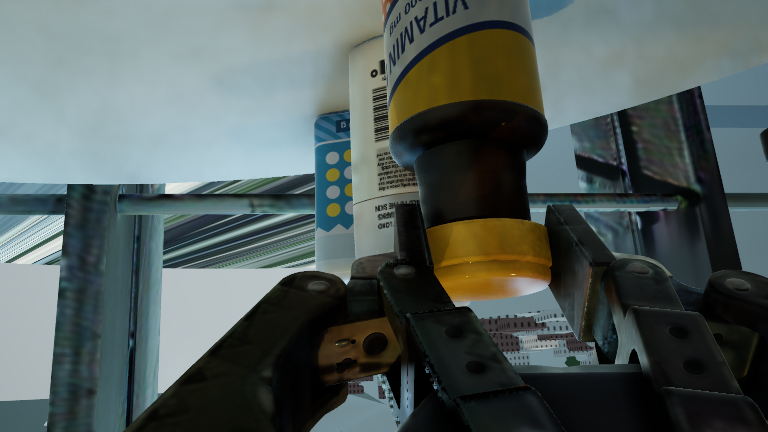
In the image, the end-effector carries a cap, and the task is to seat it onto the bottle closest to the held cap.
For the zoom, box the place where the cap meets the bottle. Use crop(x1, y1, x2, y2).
crop(390, 180, 580, 370)
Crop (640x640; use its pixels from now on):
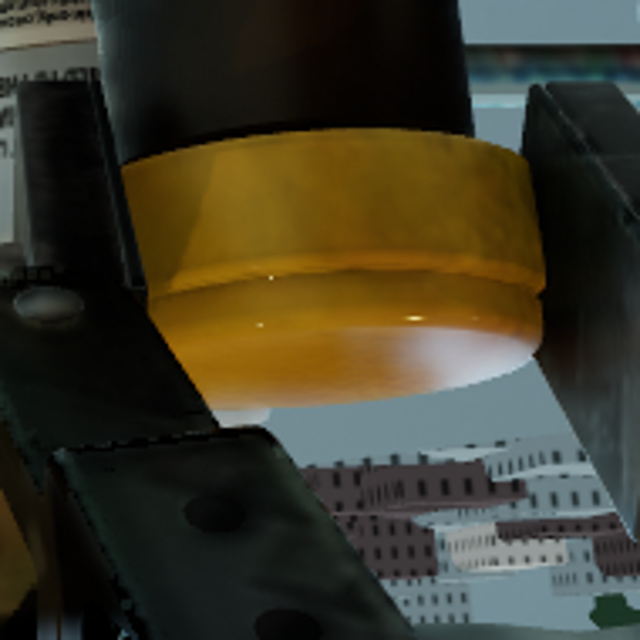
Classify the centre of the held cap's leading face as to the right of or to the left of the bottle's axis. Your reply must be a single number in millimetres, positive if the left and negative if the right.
0
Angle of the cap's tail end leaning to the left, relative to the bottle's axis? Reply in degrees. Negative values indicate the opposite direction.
0
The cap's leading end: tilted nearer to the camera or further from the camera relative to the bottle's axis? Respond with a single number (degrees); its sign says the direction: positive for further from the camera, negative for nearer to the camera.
2
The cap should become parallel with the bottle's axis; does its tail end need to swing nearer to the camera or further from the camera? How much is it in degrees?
2° further
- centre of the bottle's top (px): (291,169)
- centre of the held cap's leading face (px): (296,198)
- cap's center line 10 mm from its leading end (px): (306,311)
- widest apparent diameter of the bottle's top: 372 px
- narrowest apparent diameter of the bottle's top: 86 px
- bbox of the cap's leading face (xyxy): [66, 129, 532, 254]
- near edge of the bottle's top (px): (286,122)
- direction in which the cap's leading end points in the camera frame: [-0.04, -0.95, 0.30]
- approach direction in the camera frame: [-0.05, -0.96, 0.27]
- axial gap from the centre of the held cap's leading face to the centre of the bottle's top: 2 mm
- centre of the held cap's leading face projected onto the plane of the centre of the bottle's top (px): (293,173)
